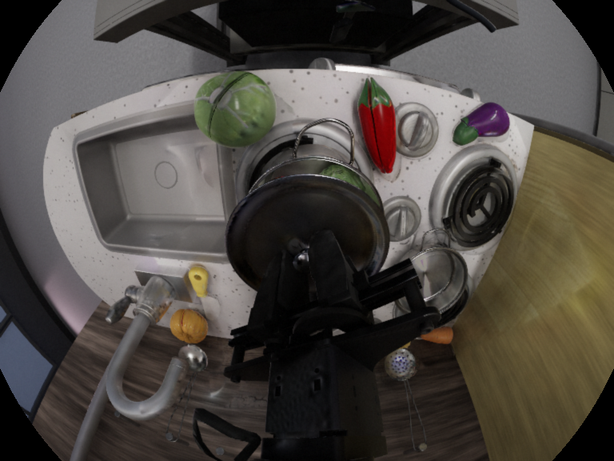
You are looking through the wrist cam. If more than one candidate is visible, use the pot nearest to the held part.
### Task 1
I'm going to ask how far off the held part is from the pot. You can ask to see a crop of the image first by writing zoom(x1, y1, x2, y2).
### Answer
zoom(190, 70, 430, 310)
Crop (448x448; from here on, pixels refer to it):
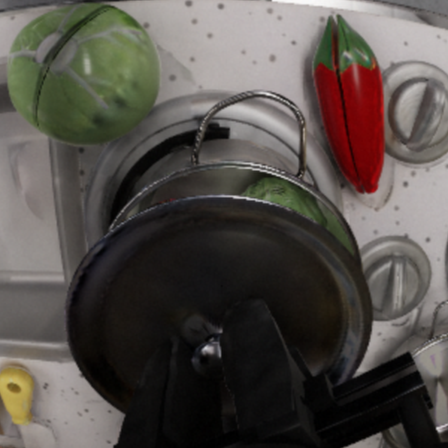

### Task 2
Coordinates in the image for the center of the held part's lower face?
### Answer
[218, 333]

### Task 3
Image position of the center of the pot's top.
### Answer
[230, 297]

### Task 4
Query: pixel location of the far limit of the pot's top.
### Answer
[228, 398]

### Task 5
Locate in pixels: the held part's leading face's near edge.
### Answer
[218, 209]

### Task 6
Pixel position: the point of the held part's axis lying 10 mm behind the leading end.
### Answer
[219, 354]

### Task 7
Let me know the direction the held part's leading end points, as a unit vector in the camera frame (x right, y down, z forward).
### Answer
[0.00, -0.57, 0.82]

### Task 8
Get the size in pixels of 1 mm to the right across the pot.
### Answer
2.9

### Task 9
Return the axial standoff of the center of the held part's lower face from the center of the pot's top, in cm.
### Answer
1.39 cm

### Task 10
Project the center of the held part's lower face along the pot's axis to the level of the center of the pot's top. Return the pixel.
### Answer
[219, 310]

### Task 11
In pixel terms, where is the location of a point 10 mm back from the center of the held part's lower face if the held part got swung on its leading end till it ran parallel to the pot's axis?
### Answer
[218, 352]

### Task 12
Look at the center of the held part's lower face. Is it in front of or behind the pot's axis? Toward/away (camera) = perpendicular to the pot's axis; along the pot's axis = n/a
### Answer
behind

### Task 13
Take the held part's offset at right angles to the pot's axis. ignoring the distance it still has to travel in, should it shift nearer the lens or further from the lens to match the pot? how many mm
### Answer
nearer the lens, 5.2 mm

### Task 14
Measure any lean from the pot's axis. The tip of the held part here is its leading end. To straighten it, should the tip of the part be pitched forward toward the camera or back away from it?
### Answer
The tip should be pitched back away from the camera.
